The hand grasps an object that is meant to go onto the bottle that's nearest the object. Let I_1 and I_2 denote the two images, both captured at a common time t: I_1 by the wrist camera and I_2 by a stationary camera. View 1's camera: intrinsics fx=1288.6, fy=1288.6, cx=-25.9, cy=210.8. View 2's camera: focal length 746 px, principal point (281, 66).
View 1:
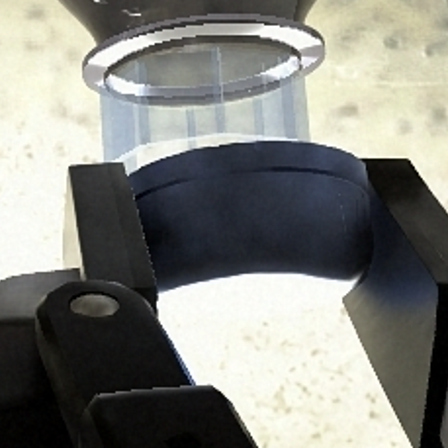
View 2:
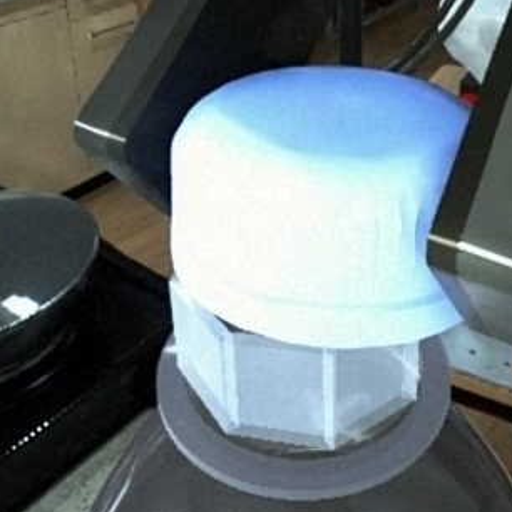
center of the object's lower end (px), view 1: (237, 183)
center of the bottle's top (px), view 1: (207, 163)
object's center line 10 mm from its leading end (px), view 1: (245, 257)
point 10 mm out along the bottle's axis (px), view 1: (212, 237)
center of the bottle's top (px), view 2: (299, 263)
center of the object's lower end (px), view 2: (332, 244)
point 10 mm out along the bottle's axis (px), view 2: (297, 179)
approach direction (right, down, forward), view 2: [0.03, 0.93, 0.37]
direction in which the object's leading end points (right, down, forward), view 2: [-0.02, 0.95, 0.32]
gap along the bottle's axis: 3.1 mm
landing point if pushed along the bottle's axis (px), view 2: (333, 269)
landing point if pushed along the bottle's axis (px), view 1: (235, 160)

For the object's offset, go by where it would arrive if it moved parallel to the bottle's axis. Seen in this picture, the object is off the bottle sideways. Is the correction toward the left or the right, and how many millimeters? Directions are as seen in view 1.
Toward the left, 3.6 mm

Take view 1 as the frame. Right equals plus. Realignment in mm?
-3.6 mm

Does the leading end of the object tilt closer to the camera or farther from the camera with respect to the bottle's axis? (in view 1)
farther

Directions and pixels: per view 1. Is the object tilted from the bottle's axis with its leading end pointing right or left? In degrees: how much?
1 deg left
